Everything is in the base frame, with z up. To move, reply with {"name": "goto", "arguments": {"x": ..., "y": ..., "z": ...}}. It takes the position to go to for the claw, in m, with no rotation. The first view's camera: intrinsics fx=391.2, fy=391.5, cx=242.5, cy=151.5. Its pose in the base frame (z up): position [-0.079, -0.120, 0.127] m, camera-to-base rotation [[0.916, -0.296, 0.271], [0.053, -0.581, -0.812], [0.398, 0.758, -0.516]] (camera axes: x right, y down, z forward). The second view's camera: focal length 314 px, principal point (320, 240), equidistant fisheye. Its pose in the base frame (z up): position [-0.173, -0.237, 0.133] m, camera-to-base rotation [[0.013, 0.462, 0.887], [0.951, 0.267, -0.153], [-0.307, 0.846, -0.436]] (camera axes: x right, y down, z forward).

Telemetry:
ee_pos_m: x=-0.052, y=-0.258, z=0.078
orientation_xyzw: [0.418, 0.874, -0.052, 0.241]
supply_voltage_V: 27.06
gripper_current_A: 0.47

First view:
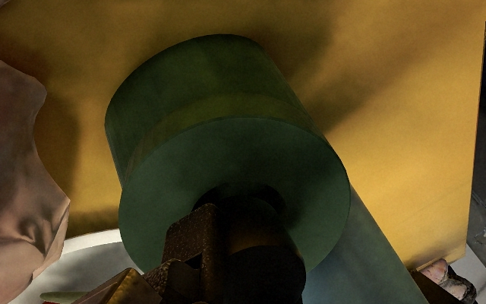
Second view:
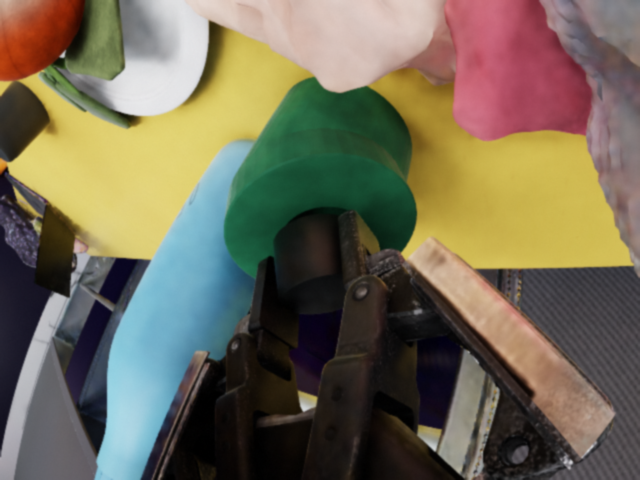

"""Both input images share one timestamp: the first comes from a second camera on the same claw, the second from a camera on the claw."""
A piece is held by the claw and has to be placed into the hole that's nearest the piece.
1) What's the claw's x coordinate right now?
-0.052
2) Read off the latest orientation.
[0.418, 0.874, -0.052, 0.241]
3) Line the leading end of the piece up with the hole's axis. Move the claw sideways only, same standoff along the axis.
{"name": "goto", "arguments": {"x": -0.049, "y": -0.254, "z": 0.077}}
